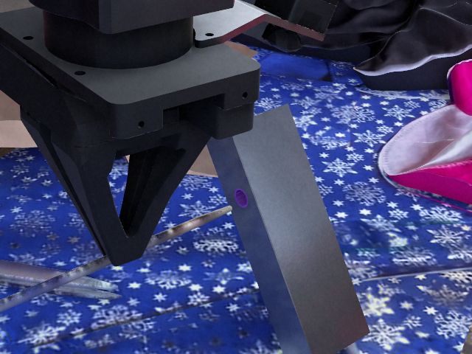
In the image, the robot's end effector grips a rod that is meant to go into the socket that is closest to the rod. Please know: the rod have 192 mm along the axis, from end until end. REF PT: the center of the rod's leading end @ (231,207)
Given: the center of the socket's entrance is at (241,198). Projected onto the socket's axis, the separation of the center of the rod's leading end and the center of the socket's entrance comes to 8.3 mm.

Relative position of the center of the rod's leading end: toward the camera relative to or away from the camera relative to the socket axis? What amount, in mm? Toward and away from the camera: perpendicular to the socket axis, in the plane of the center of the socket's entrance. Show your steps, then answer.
Leading end at (231,207), socket at (241,198)
Gap along the axis ≈ 8.3 mm
Pushed straight in, it lands at (244,201)
Its miss has a component of 1.9 px toward the camera
Scale that way ≈ 1.2 px/mm
Offset = 1.9 / 1.2 = 1.6 mm
Answer: 1.6 mm toward

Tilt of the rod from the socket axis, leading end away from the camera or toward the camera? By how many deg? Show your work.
If it were straight, the rod would be seen about 56° from end-on
It's seen about 60° from end-on
Its tail end leans 60 - 56 = 4° away from the camera, so its leading end points toward the camera
Answer: 4 degrees toward

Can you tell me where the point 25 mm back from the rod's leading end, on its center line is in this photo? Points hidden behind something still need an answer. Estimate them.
(187,226)

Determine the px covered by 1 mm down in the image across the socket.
2.1

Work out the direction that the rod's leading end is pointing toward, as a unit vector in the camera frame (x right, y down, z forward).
[0.79, -0.32, 0.52]

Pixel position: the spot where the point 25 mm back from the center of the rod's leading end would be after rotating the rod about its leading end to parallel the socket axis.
(189,226)
